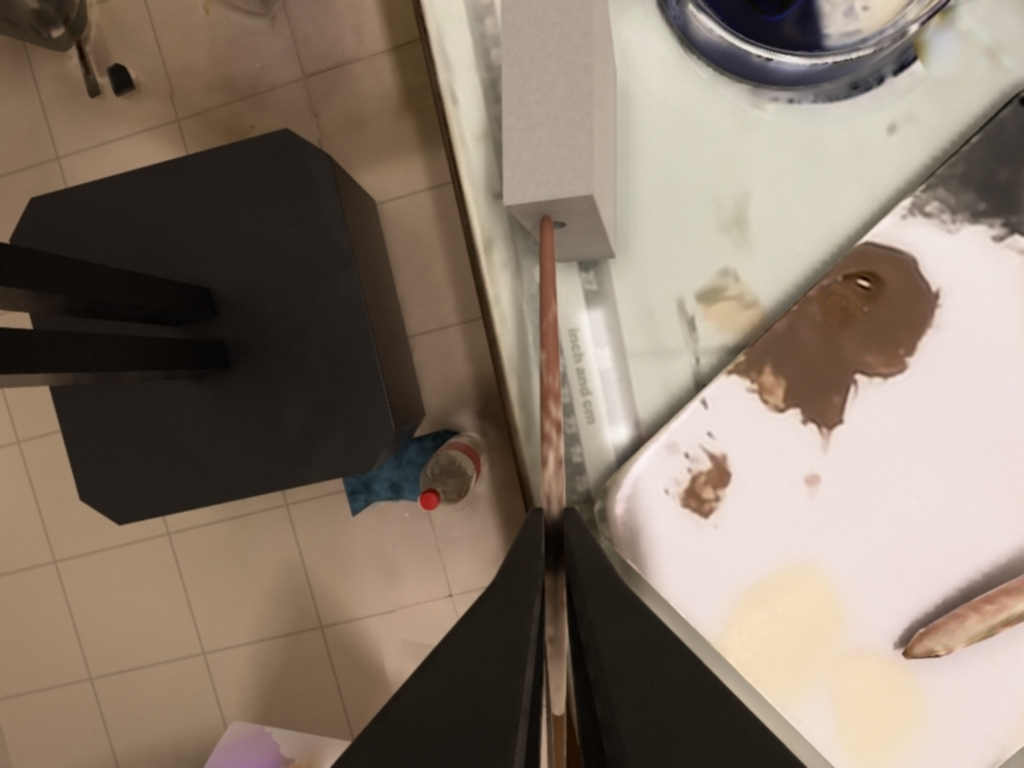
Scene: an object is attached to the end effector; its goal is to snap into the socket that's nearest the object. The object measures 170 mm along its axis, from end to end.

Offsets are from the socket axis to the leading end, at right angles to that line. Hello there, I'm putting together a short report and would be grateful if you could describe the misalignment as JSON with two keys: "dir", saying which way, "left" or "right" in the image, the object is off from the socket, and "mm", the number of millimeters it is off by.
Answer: {"dir": "left", "mm": 1.7}
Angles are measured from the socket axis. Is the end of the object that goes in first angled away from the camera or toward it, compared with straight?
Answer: toward
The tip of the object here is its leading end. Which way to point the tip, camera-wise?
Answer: Away from the camera.
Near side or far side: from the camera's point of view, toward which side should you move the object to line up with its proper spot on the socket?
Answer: Far side
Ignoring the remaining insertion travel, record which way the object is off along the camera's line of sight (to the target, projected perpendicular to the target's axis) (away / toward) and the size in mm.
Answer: Toward, 7.4 mm
